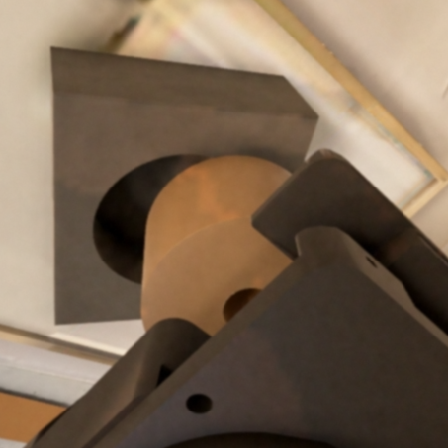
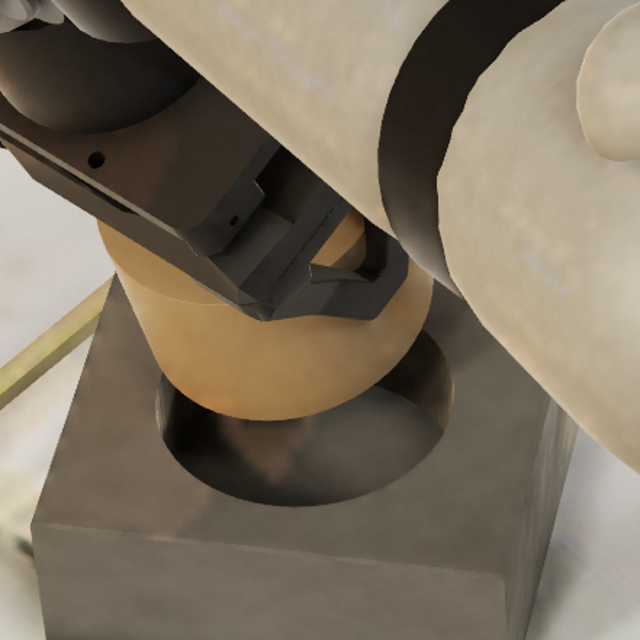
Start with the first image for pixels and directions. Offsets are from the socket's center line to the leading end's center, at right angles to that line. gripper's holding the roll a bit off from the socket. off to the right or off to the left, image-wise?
to the right
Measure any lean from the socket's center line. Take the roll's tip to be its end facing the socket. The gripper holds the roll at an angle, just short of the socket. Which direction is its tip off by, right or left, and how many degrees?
Right, 7 degrees
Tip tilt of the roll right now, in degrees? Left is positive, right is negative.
-7°
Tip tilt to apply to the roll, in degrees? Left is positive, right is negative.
+7°
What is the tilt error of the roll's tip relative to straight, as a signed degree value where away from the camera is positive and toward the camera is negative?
+12°
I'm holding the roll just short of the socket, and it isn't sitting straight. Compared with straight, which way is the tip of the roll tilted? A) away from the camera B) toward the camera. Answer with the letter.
A
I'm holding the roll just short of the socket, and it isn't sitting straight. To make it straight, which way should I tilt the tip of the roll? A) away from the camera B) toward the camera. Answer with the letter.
B
